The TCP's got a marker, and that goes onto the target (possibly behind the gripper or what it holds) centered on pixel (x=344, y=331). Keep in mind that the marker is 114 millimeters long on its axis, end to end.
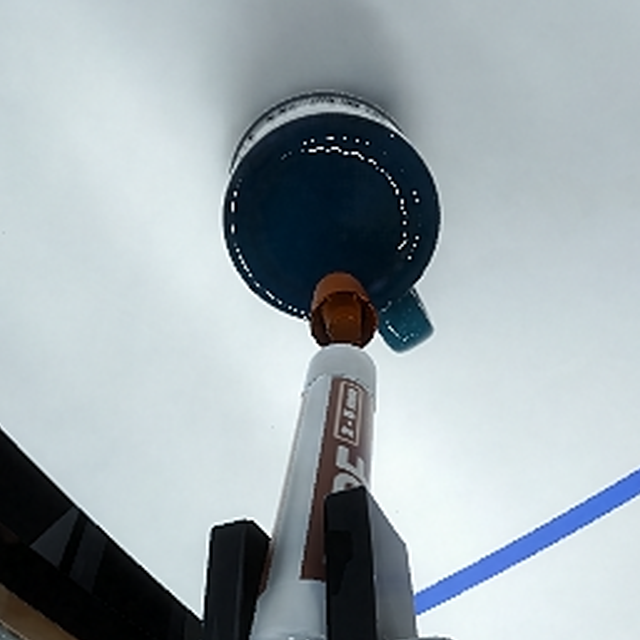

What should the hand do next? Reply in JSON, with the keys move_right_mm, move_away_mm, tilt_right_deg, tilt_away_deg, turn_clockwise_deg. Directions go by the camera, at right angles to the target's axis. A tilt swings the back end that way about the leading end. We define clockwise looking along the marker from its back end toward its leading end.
{"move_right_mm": 2.4, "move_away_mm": -7.2, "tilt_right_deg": 8, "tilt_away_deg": -1, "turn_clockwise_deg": 0}
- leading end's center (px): (342, 374)
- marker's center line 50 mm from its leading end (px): (325, 497)
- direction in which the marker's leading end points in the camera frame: [0.09, -0.52, 0.85]
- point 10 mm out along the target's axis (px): (347, 346)
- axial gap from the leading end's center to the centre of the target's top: 10.7 mm
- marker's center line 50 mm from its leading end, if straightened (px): (358, 488)
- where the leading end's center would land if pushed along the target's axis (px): (339, 356)
